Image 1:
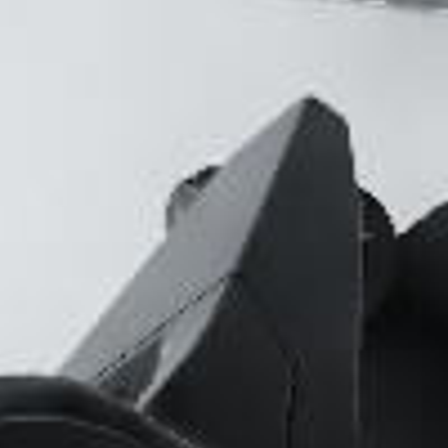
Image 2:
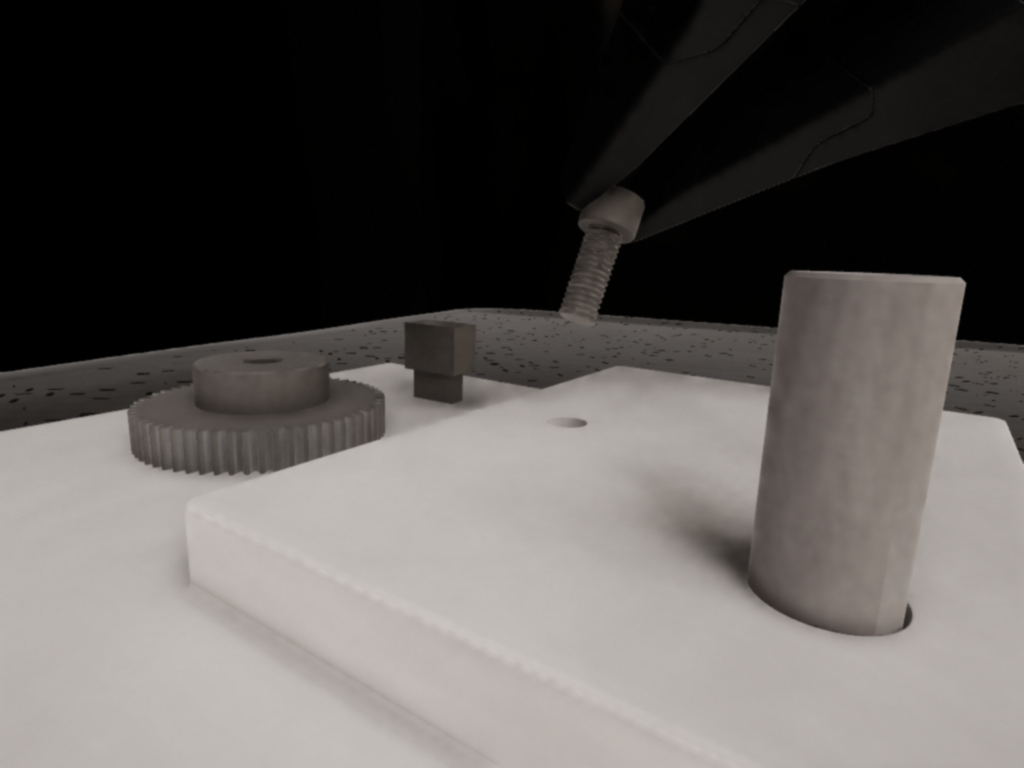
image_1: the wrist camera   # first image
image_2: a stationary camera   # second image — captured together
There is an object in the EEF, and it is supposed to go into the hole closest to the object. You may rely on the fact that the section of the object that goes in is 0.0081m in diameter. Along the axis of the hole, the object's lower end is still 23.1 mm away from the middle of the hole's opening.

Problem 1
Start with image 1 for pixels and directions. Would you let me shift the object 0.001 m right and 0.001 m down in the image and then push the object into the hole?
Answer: No. That move goes the wrong way. Tilt the object's back end 22° left and 8° up in the image, pivoting on its leading end. Shift the object 0.001 m right and 0.001 m up in the image. Then push it straight in.
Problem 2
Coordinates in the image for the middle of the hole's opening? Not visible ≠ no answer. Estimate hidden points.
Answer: (217, 203)
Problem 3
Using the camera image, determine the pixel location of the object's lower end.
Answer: (203, 214)
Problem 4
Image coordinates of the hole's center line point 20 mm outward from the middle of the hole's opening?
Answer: (213, 200)
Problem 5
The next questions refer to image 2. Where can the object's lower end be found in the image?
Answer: (576, 319)
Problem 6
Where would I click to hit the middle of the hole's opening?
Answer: (566, 421)
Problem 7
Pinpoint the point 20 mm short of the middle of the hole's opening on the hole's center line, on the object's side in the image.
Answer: (571, 332)
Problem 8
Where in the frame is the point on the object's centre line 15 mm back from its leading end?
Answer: (597, 254)
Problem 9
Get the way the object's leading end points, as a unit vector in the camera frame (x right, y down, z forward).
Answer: [-0.32, 0.94, -0.07]
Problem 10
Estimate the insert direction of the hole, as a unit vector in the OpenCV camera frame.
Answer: [-0.03, 0.98, 0.21]
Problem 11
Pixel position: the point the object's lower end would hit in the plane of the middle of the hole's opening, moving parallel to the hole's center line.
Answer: (570, 423)
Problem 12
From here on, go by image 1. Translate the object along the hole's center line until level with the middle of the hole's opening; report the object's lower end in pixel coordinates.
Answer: (209, 216)
